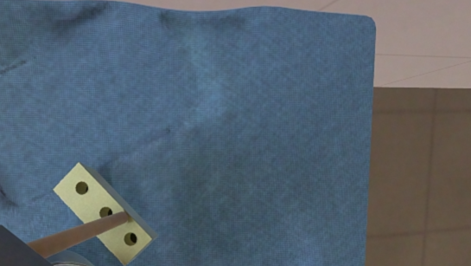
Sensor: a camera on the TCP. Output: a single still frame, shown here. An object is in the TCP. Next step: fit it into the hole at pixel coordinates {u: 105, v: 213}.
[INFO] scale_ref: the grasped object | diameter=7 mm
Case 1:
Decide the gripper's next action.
Tilt the object's rear end 6° right and 6° toward the top of the picture, pivoting on its leading end. Move the object 10 mm left and 2 mm toward the top of the picture. Then guide it straight in.
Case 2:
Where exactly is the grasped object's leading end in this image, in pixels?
(122, 217)
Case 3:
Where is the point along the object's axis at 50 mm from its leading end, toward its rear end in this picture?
(89, 230)
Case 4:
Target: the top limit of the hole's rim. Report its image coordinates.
(105, 206)
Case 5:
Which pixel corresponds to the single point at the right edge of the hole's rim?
(112, 213)
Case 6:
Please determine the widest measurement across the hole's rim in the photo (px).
13 px
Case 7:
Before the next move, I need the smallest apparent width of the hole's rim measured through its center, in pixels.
13 px
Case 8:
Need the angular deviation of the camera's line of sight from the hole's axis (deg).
13°
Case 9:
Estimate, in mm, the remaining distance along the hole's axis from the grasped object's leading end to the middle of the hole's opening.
Unclear when looking along the axis: roughly 0 to 22 mm. A side view would settle it.
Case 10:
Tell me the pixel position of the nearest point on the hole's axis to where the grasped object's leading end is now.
(105, 213)
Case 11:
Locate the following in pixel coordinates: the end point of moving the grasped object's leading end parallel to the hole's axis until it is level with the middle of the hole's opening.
(122, 217)
